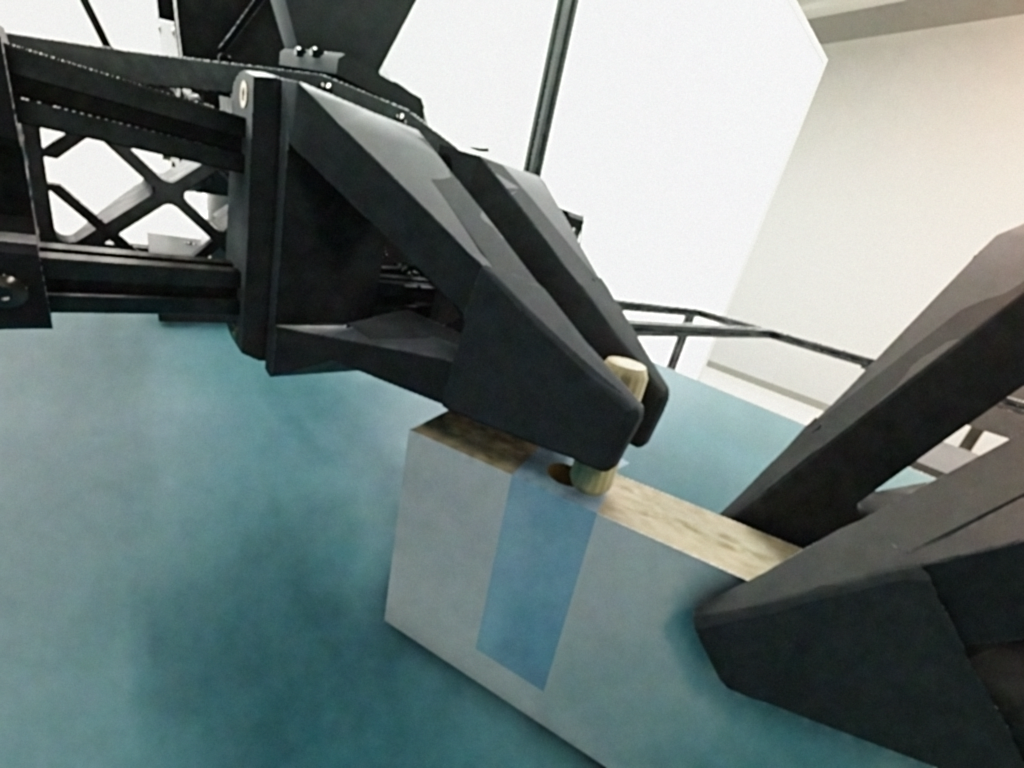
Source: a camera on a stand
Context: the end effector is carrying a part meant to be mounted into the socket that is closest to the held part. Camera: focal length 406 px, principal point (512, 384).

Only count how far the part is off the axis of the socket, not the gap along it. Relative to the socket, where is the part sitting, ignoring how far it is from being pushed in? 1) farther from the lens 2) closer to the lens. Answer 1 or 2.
2
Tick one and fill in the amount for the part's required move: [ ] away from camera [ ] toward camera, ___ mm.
Away from camera, 2 mm
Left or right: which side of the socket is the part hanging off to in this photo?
right
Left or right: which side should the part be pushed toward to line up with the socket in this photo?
left
